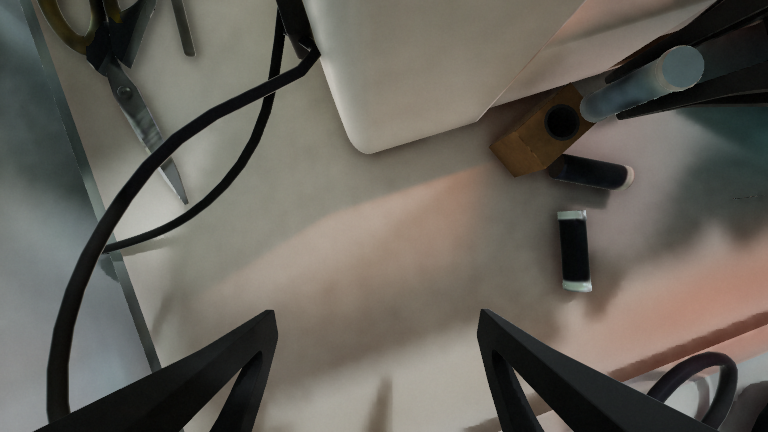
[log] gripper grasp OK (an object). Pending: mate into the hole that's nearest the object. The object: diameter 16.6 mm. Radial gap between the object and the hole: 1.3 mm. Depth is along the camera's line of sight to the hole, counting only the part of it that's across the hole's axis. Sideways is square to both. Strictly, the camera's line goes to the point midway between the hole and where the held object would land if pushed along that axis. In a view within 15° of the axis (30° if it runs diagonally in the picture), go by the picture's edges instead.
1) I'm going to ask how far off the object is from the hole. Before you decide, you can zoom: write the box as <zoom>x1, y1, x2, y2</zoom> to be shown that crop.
<zoom>490, 0, 730, 240</zoom>
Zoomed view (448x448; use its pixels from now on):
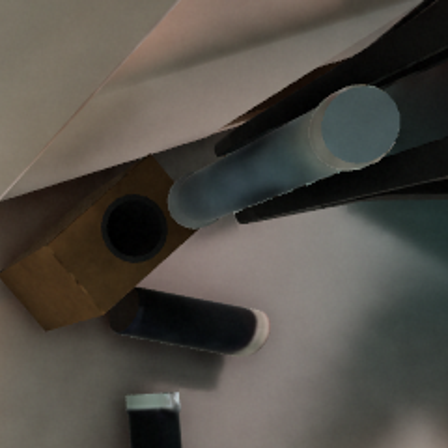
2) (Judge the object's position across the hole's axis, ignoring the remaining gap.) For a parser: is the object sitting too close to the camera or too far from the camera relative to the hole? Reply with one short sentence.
It is too far from the camera.
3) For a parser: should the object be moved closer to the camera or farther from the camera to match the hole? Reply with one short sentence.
It should be moved closer to the camera.
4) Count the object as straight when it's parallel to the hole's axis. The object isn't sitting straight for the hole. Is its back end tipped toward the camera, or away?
Toward
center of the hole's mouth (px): [134, 228]
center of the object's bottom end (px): [195, 200]
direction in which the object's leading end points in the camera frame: [0.05, -0.07, 1.00]
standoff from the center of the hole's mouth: 22.5 mm
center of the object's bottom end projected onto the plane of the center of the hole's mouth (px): [143, 226]
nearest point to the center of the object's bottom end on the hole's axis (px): [185, 203]
